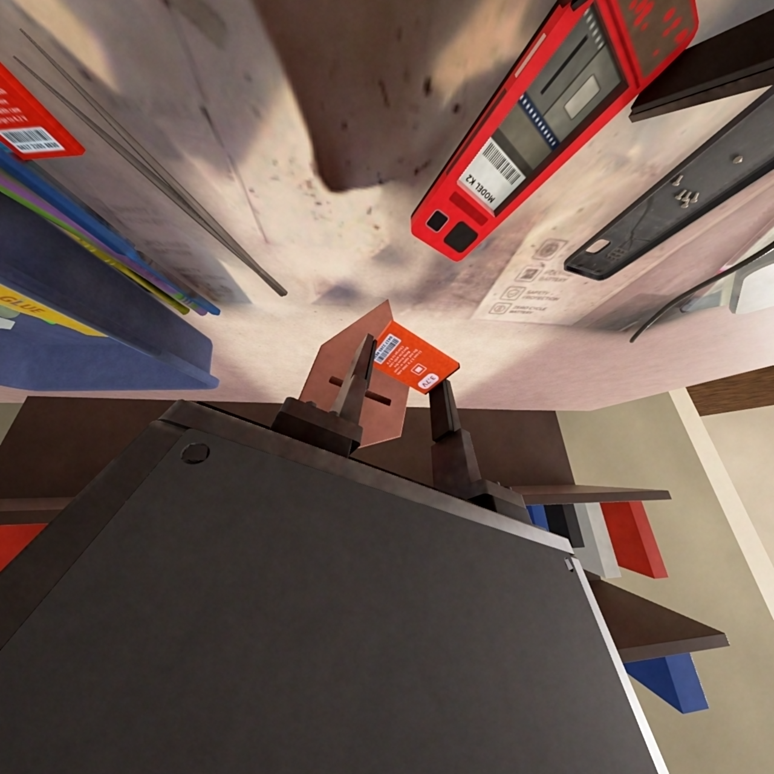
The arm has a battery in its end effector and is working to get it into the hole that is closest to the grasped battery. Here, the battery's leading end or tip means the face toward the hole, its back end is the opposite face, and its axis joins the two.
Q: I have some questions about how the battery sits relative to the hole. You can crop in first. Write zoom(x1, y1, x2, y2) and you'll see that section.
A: zoom(320, 310, 470, 460)
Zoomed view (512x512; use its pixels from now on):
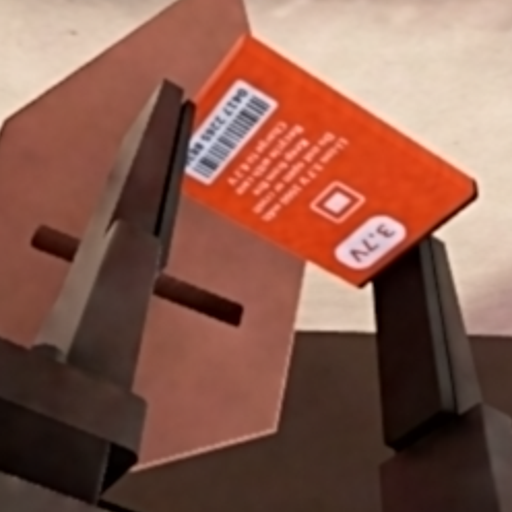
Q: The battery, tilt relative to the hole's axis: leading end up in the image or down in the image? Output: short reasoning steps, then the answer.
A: Leading end at [260, 227]
30 mm back along its center line: [354, 132]
If it were straight, that would be at [344, 164]
The difference has a component of 39.9 px up in the image
At about 5.15 px/mm, that's 39.9 / 5.15 = 7.7 mm
Its back end leans asin(7.7 / 30) = 15° that way, so its leading end points down in the image
Final answer: Down
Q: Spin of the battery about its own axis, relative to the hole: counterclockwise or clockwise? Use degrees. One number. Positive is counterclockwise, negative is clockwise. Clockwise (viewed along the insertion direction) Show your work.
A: Across its leading end, its midline runs from [147, 164] to [361, 283]
Matched to the hole, that would run from [145, 171] to [361, 276]
So it's rolled about 4° clockwise
Final answer: -4
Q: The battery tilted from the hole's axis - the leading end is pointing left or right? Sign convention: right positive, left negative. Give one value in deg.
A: -7
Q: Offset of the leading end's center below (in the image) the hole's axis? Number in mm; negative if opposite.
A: -2.2
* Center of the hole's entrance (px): [142, 277]
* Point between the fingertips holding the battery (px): [291, 194]
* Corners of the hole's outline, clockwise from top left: [37, 222], [244, 305], [239, 328], [28, 246]
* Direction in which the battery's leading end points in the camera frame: [-0.53, 0.52, 0.67]
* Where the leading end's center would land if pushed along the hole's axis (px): [192, 276]
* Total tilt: 16°
